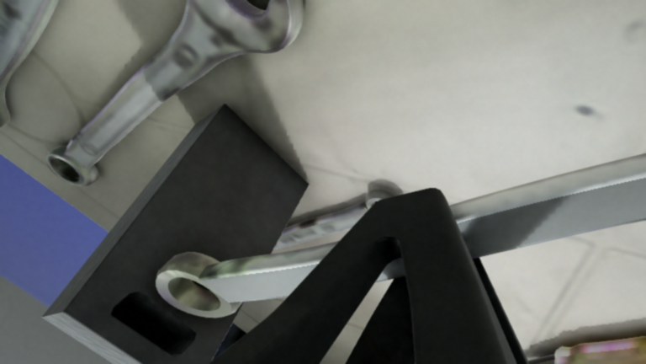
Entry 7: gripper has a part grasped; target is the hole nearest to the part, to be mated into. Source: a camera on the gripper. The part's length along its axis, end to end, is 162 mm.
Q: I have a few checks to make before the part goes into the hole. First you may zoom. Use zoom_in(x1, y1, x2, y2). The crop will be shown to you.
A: zoom_in(40, 74, 330, 364)
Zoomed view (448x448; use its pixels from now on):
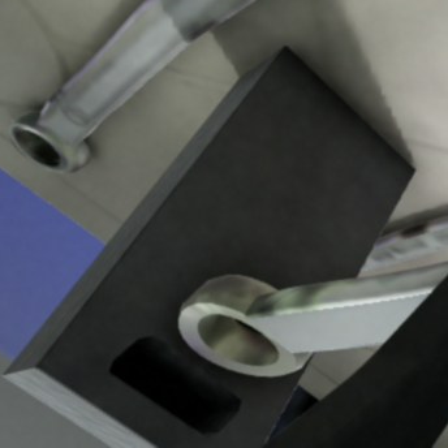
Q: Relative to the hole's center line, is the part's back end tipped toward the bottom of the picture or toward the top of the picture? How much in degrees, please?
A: up, 1°
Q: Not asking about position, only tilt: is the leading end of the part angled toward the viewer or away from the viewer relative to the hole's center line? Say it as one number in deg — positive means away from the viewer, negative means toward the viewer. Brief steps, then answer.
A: Leading end at (202, 335)
30 mm back along its center line: (328, 307)
If it were straight, that would be at (285, 316)
The difference has a component of 49.0 px away from the viewer
At about 5.41 px/mm, that's 49.0 / 5.41 = 9.1 mm
Its back end leans asin(9.1 / 30) = 18° that way, so its leading end points toward the viewer
Answer: -18
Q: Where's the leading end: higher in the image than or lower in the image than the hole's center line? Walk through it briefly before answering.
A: Leading end at (202, 335), hole at (179, 385)
Gap along the axis ≈ 7.3 mm
Pushed straight in, it lands at (185, 339)
Its miss has a component of 44.5 px toward the top of the picture
Scale that way ≈ 5.46 px/mm
Offset = 44.5 / 5.46 = 8.2 mm
Answer: higher
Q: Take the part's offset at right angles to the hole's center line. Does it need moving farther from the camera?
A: No.
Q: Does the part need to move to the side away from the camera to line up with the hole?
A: No
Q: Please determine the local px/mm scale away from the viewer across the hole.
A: 5.3
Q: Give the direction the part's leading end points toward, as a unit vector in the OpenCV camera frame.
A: [-0.83, 0.25, 0.49]
